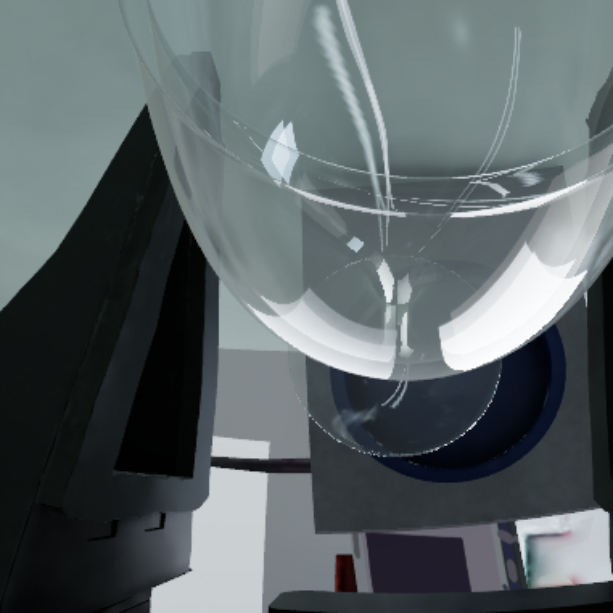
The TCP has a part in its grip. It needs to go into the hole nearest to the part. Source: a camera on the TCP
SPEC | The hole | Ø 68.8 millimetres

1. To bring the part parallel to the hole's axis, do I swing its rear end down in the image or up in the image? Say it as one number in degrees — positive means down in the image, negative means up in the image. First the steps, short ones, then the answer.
Leading end at (395,355)
50 mm back along its center line: (397,326)
If it were straight, that would be at (377,328)
The difference has a component of 3.0 px up in the image
At about 3.63 px/mm, that's 3.0 / 3.63 = 0.8 mm
Its rear end leans asin(0.8 / 50) = 1° that way, so its leading end points down in the image
Final answer: 1
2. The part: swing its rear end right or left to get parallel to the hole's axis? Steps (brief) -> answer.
Leading end at (395,355)
50 mm back along its center line: (397,326)
If it were straight, that would be at (377,328)
The difference has a component of 19.5 px right
At about 3.82 px/mm, that's 19.5 / 3.82 = 5.1 mm
Its rear end leans asin(5.1 / 50) = 6° that way, so its leading end points left
Final answer: left
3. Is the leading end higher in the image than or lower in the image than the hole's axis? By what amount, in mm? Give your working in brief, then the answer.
Leading end at (395,355), hole at (447,369)
Gap along the axis ≈ 11.6 mm
Pushed straight in, it lands at (398,359)
Its miss has a component of 9.6 px up in the image
Scale that way ≈ 2.86 px/mm
Offset = 9.6 / 2.86 = 3.4 mm
Final answer: higher, 3.4 mm
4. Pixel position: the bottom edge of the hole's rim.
(448,469)
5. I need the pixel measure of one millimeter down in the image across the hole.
2.9
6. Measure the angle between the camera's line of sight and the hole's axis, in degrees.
7°
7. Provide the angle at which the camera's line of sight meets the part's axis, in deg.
9°
